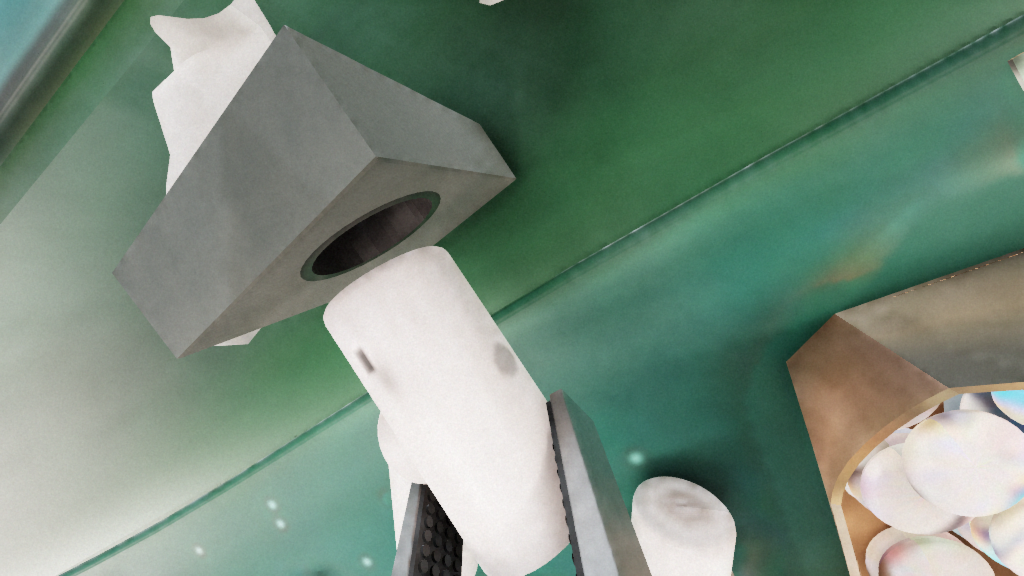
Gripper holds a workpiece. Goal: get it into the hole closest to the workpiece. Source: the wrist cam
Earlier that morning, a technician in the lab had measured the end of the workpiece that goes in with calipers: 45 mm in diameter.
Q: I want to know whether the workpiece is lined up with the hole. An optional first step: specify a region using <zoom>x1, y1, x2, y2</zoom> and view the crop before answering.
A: <zoom>40, 56, 560, 576</zoom>
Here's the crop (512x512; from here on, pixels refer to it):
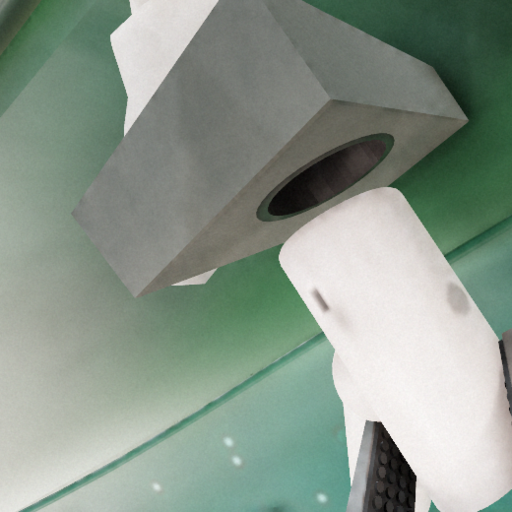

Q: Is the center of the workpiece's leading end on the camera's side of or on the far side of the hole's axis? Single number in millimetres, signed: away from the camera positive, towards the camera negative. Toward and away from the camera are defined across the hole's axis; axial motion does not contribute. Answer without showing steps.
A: -4.4

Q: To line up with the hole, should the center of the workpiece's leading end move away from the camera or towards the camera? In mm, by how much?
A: 4.4 mm away

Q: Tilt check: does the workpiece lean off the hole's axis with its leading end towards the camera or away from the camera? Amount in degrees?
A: 4.5° away

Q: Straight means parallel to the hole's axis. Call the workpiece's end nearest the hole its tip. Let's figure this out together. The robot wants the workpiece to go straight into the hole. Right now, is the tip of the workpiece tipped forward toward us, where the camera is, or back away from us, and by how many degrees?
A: Back away from us, 4.5 degrees.

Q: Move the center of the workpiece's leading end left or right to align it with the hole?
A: Right
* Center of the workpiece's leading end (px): [340, 220]
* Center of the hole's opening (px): [331, 179]
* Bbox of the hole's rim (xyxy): [267, 140, 385, 215]
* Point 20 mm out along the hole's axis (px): [364, 225]
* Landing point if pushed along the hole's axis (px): [314, 184]
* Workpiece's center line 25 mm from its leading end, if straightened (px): [383, 280]
